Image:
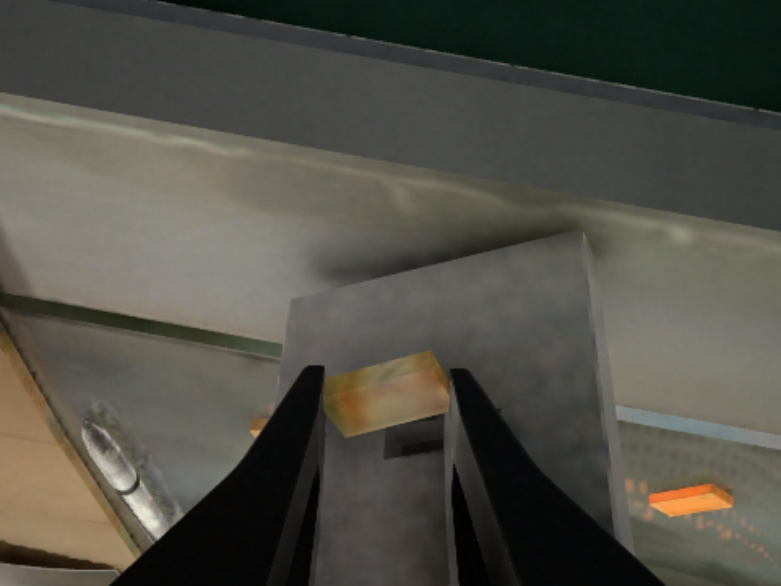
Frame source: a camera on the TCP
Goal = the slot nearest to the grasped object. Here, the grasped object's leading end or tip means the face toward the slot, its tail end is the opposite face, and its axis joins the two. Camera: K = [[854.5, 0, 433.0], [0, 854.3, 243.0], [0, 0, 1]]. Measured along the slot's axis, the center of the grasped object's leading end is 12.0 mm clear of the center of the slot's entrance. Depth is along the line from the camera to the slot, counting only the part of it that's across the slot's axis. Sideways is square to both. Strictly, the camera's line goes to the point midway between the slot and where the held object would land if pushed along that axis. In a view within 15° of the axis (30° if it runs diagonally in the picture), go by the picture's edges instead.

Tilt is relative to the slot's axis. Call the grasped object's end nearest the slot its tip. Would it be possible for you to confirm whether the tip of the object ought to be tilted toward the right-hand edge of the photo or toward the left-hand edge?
It ought to be tilted toward the right-hand edge.
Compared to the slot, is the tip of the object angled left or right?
Left.
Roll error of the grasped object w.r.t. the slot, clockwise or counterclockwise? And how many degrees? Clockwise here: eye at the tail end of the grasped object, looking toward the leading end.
Counterclockwise, 7°
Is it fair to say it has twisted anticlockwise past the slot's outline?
Yes
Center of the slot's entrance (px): x=441, y=434
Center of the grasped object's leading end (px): x=400, y=414
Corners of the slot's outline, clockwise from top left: x=385, y=428, x=500, y=407, x=501, y=439, x=383, y=459
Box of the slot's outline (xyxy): [383, 407, 501, 459]
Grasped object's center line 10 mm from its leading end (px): x=377, y=382
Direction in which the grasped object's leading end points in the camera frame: [0.33, 0.64, 0.69]
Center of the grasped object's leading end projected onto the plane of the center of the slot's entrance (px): x=429, y=446
